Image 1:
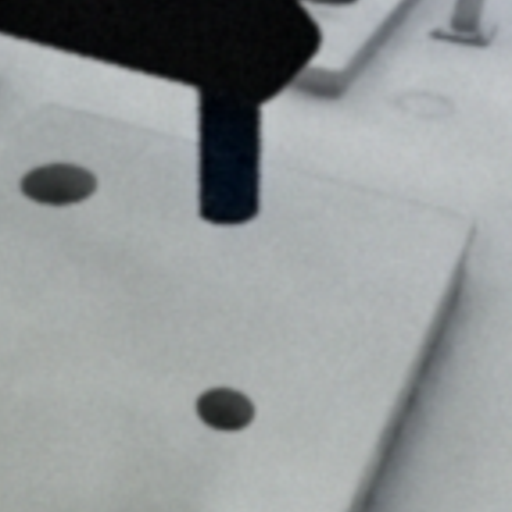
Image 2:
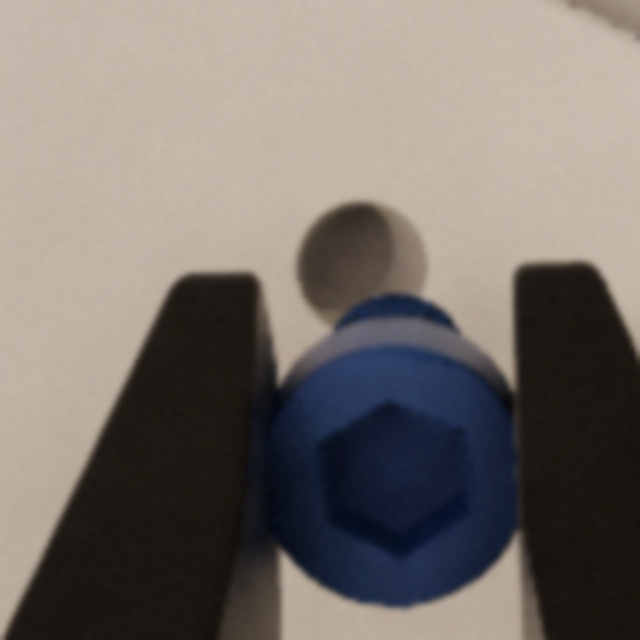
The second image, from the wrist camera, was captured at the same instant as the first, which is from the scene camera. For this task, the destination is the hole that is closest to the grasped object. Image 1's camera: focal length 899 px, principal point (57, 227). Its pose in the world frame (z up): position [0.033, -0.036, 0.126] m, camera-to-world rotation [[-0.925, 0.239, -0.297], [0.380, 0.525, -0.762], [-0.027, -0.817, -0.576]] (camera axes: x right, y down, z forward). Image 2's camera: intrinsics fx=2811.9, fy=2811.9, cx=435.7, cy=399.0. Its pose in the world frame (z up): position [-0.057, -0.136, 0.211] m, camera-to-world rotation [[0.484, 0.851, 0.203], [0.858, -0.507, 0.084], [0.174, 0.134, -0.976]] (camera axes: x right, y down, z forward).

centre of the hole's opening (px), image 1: (225, 408)
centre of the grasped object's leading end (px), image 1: (228, 212)
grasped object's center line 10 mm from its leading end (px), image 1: (229, 145)
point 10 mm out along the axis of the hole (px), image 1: (231, 362)
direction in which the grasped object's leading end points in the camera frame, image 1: [0.08, 0.90, 0.43]
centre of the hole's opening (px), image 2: (362, 267)
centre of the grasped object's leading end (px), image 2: (396, 363)
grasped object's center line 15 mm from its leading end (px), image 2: (395, 420)
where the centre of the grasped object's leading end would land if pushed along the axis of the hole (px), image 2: (314, 301)
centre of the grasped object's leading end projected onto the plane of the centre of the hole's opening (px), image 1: (210, 392)
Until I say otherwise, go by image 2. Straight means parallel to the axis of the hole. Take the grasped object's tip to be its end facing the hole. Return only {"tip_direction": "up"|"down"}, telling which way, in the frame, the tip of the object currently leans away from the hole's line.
{"tip_direction": "up"}
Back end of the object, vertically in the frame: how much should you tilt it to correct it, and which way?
4.2°, up
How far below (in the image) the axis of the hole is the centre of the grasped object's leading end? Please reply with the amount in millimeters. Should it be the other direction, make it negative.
2.3
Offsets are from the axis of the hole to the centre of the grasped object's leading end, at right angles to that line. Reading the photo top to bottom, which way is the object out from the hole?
Toward the bottom
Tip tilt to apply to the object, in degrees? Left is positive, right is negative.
+9.4°
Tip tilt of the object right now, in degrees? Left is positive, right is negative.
-9.4°
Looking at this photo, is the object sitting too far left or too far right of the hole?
It's sitting too far left.
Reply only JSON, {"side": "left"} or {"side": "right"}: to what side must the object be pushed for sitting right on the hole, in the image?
{"side": "right"}
